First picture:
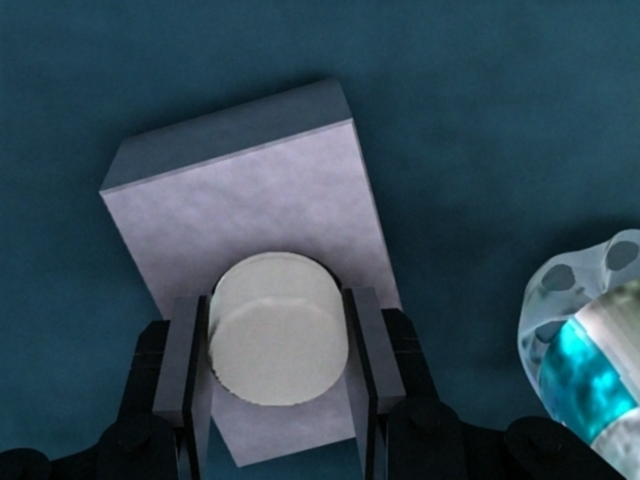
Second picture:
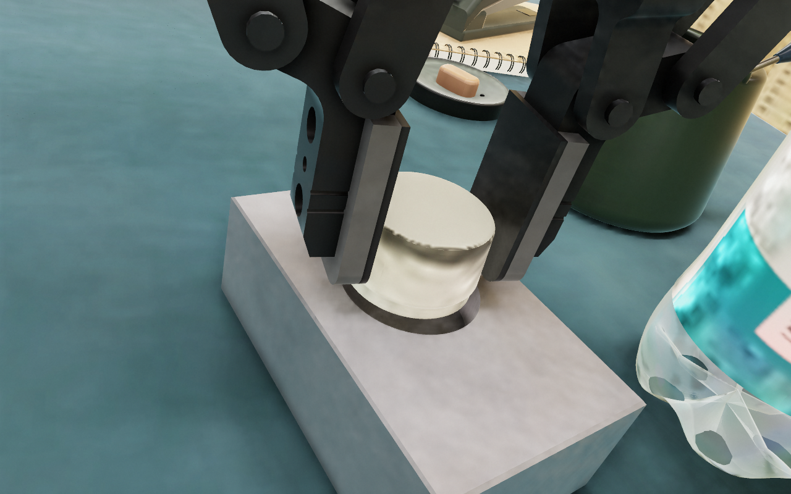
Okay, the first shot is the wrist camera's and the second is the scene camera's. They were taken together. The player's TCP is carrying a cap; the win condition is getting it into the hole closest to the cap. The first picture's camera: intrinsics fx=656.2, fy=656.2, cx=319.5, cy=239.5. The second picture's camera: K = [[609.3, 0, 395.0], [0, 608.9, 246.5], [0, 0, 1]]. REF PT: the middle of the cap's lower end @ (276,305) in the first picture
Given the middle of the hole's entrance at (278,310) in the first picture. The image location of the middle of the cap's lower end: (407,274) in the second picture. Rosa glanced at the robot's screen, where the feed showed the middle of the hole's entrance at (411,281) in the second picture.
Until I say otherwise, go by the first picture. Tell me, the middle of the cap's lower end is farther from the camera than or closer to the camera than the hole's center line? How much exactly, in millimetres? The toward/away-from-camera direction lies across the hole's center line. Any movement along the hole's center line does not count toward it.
closer, 2.1 mm
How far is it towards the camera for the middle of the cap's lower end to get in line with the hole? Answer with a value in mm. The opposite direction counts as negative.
-2.1
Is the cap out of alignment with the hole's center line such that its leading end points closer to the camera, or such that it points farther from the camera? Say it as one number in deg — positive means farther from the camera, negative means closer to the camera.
0.2
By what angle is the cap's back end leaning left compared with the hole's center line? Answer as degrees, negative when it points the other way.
0.5
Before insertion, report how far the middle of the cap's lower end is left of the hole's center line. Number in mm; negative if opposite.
0.3
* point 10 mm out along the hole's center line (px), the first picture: (279,337)
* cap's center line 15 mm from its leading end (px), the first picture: (278,345)
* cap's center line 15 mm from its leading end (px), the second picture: (424,221)
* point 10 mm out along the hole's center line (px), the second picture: (422,247)
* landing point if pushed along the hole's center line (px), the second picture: (406,275)
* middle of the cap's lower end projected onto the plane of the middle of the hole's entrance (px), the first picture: (276,303)
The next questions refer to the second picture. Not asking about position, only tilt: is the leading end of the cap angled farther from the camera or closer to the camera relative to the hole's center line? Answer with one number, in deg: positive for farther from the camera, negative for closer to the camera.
0.0
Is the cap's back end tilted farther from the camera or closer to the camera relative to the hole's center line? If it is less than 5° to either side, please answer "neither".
neither
